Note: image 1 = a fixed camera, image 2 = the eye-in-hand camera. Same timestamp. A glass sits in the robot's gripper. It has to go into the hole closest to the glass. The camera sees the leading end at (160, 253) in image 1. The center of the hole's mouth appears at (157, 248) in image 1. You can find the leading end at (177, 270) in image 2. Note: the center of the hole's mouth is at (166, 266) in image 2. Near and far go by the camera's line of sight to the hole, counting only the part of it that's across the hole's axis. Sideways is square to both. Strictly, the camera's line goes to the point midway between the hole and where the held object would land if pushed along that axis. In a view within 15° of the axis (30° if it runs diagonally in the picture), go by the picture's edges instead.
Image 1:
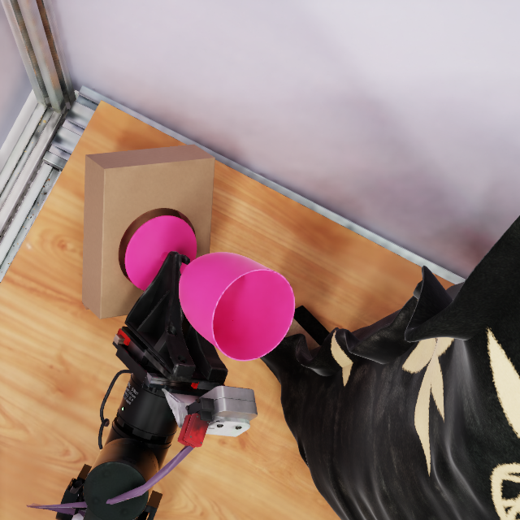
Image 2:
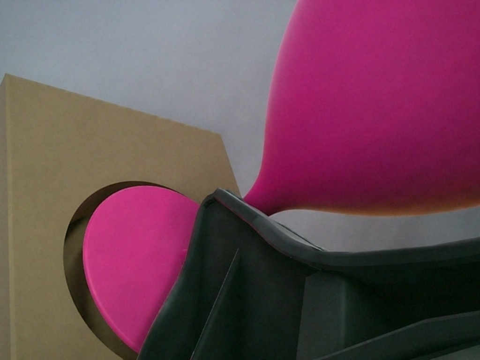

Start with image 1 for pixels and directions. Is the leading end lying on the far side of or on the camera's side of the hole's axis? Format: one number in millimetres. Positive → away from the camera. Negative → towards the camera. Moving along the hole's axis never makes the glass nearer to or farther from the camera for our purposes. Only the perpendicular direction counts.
3.3
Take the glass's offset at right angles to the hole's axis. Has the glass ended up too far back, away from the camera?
Yes
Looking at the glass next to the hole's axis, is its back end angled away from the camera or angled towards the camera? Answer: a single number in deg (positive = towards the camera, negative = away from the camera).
-1
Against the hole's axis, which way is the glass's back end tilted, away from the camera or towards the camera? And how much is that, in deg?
1° away
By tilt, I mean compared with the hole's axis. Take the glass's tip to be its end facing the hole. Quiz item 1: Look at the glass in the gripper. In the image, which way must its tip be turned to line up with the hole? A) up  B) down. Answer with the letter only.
A
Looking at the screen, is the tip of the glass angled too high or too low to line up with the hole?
Too low
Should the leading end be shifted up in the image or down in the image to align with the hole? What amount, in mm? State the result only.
2.1 mm up
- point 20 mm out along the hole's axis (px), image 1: (167, 256)
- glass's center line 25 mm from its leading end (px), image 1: (173, 262)
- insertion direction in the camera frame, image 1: [-0.49, -0.35, 0.80]
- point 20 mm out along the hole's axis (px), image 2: (195, 242)
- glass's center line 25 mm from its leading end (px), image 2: (217, 237)
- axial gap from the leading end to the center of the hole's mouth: 4.5 mm
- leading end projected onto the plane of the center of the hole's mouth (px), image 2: (170, 275)
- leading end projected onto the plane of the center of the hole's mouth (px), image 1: (158, 252)
